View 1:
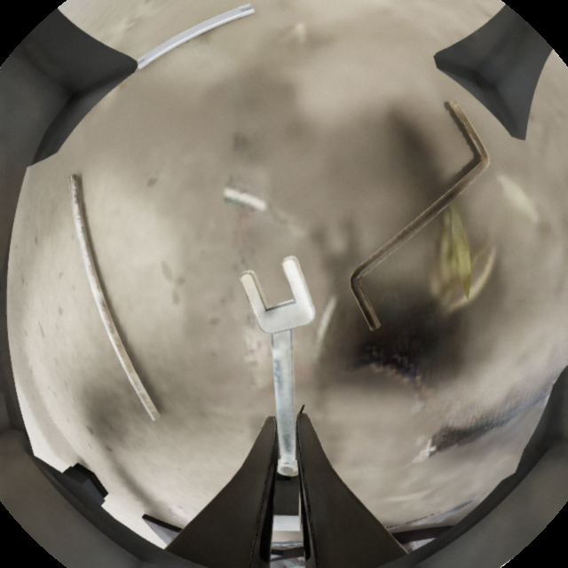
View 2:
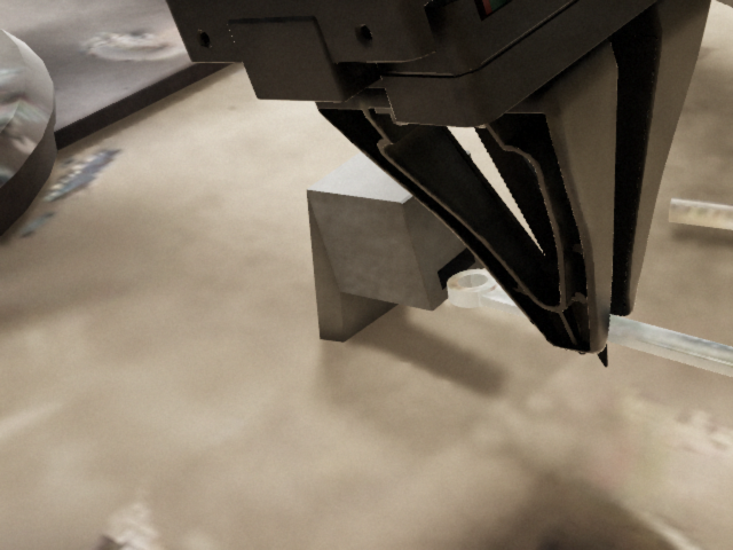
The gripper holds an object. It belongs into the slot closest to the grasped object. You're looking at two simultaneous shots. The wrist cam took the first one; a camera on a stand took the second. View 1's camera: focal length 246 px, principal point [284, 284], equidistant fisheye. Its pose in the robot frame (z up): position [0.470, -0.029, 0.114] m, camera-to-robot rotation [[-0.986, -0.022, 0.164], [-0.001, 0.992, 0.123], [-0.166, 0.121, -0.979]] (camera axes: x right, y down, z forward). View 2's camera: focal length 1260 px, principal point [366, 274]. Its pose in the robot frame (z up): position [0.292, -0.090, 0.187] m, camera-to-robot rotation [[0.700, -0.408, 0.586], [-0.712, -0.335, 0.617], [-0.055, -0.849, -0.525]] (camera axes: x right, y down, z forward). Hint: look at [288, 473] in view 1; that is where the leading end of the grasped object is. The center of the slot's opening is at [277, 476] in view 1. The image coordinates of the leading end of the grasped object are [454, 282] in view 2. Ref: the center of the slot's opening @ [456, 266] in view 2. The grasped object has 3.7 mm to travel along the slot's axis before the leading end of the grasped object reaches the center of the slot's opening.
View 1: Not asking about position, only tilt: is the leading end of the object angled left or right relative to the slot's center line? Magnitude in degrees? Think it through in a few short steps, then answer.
Leading end at [288, 473]
50 mm back along its center line: [285, 409]
If it were straight, that would be at [281, 414]
The difference has a component of 5.0 px right
At about 2.58 px/mm, that's 5.0 / 2.58 = 1.9 mm
Its rear end leans asin(1.9 / 50) = 2° that way, so its leading end points left
=> 2° left
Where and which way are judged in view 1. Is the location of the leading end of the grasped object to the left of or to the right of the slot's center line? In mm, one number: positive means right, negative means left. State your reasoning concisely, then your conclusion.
Leading end at [288, 473], slot at [277, 476]
Gap along the axis ≈ 3.7 mm
Pushed straight in, it lands at [288, 475]
Its miss has a component of 11.0 px right
Scale that way ≈ 1.9 px/mm
Offset = 11.0 / 1.9 = 5.8 mm
=> 5.8
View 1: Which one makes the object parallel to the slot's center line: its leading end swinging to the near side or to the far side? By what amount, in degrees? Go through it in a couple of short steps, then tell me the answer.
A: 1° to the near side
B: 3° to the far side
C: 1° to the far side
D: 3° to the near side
If it were straight, the object would be seen about 28° from end-on
It's seen about 31° from end-on
Its rear end leans 31 - 28 = 3° to the far side, so its leading end points to the near side
=> B
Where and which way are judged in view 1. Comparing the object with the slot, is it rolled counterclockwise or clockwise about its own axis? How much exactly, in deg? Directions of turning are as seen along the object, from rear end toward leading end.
7° clockwise
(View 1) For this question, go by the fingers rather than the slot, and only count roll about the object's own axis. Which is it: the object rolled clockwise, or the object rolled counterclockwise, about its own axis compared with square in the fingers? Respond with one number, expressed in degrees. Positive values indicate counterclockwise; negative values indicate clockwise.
-9
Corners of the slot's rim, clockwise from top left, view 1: [265, 472], [290, 472], [290, 480], [264, 479]
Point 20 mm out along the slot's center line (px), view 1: [274, 458]
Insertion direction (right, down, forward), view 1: [0.07, 0.95, 0.31]
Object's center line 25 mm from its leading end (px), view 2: [537, 305]
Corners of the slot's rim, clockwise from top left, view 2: [437, 271], [470, 244], [475, 262], [442, 290]
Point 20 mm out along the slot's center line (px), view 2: [522, 278]
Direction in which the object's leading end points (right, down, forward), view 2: [-0.71, -0.20, 0.68]
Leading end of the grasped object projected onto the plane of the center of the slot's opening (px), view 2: [442, 280]
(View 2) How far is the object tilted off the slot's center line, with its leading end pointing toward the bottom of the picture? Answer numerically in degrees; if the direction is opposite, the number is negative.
-4
